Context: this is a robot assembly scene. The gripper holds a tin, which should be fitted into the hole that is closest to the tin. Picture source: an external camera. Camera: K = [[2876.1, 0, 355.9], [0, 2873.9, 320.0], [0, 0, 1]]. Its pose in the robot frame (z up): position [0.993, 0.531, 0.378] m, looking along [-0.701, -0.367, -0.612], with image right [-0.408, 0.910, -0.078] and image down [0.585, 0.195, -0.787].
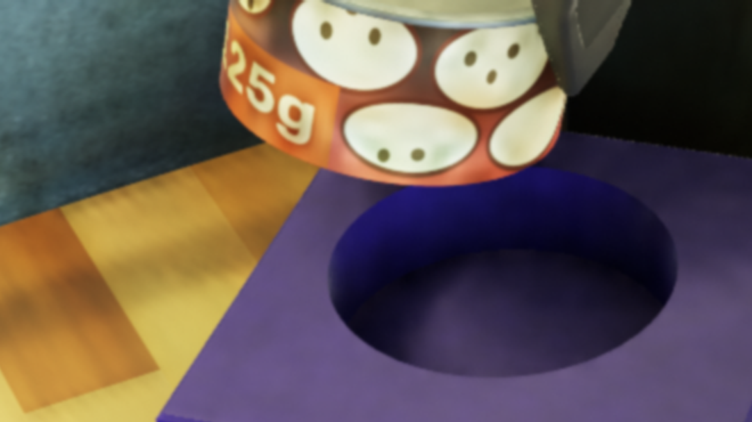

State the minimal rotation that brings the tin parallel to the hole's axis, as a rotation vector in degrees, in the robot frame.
[9, 10, 0]
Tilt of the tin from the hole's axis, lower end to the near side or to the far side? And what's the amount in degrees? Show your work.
If it were straight, the tin would be seen about 57° from end-on
It's seen about 63° from end-on
Its top leans 63 - 57 = 6° to the far side, so its lower end points to the near side
Answer: 6 degrees to the near side
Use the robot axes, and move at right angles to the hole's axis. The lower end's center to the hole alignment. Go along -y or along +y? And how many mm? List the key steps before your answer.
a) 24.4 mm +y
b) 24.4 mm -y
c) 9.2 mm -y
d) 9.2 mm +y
Move right ≈ 17.9 mm, along [-0.42, 0.91, 0.00]
Move to the far side ≈ -19.2 mm, along [-0.91, -0.42, 0.00]
y: 17.9 × 0.91 + -19.2 × -0.42 = 24.4 mm
Answer: a
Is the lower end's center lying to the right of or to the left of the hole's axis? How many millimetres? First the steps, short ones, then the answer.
Lower end at (390, 99), hole at (501, 266)
Gap along the axis ≈ 25.0 mm
Pushed straight in, it lands at (399, 211)
Its miss has a component of 97.7 px left
Scale that way ≈ 5.47 px/mm
Offset = 97.7 / 5.47 = 17.9 mm
Answer: 17.9 mm left
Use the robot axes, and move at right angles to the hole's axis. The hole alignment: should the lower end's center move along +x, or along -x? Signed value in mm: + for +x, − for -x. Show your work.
Move right ≈ 17.9 mm, along [-0.42, 0.91, 0.00]
Move to the far side ≈ -19.2 mm, along [-0.91, -0.42, 0.00]
x: 17.9 × -0.42 + -19.2 × -0.91 = 10.0 mm
Answer: 10.0
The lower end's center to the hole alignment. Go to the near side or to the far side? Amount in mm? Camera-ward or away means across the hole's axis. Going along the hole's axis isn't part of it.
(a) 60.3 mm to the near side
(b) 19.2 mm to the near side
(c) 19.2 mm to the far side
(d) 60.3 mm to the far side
b
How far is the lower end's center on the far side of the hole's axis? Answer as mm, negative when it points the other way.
19.2
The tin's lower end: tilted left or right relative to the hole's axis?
left
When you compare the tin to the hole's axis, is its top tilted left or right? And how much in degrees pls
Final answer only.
13 degrees right
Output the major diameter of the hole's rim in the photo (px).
351
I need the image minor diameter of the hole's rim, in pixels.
210
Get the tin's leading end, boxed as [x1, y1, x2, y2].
[219, 20, 558, 186]
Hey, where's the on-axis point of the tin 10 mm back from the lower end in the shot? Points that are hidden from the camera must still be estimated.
(398, 50)
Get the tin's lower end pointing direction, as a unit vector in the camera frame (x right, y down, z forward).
[-0.14, 0.84, 0.53]
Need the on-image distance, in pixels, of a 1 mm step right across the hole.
5.6
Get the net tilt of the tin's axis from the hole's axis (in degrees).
14
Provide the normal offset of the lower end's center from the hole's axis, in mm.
26.3
